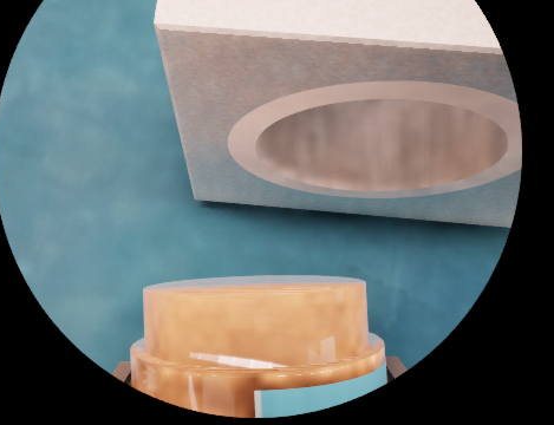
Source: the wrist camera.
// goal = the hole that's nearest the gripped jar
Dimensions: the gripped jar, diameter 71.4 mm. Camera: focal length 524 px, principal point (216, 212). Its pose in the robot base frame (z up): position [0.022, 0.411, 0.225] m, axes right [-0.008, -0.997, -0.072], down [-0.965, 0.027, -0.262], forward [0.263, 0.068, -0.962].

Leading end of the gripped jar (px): (252, 283)
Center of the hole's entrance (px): (373, 154)
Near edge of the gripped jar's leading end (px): (240, 296)
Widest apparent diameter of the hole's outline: 253 px
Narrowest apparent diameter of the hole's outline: 92 px
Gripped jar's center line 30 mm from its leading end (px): (257, 388)
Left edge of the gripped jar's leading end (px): (148, 286)
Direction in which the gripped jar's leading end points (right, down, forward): [-0.04, -1.00, 0.05]
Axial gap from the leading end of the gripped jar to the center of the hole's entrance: 43 mm
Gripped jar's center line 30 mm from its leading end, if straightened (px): (243, 392)
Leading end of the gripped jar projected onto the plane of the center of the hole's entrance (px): (263, 147)

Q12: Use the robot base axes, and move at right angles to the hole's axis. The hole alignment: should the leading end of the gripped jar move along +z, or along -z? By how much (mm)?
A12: 0 mm

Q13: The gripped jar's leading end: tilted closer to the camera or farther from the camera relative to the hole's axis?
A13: Closer

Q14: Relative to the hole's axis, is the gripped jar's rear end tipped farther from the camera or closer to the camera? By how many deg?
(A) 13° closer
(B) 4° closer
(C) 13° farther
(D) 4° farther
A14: C

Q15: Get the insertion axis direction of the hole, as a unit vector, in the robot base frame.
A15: [0.99, -0.11, 0.00]

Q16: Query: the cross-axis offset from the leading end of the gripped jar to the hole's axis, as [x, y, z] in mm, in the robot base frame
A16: [-3.6, -33.3, -0.4]

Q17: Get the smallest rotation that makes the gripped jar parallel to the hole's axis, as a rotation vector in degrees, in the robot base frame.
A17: [1, 12, -7]

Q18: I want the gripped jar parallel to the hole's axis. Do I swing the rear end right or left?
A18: Left
